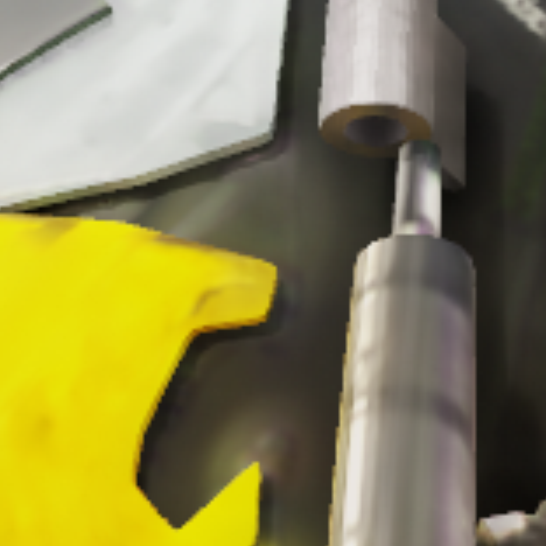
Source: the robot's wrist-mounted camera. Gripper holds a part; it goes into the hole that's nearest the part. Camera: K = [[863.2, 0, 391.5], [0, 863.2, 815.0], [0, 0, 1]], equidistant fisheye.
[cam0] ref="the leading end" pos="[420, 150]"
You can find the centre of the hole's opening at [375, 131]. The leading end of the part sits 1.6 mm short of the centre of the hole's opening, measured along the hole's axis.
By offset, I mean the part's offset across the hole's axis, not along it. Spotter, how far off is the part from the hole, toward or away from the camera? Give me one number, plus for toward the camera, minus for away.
-4 mm

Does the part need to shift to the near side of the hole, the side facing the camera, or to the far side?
near

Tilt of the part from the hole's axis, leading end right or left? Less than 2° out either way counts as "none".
none

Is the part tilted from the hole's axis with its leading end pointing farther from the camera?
Yes

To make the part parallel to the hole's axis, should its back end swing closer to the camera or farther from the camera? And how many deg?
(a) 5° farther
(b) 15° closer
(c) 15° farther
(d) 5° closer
c
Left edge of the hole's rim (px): [343, 130]
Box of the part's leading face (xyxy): [399, 137, 441, 164]
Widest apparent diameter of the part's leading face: 41 px
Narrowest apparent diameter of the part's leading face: 26 px
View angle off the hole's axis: 58°
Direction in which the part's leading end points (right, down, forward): [0.04, -1.00, 0.02]
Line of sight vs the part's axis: 45°
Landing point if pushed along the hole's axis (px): [420, 143]
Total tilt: 15°
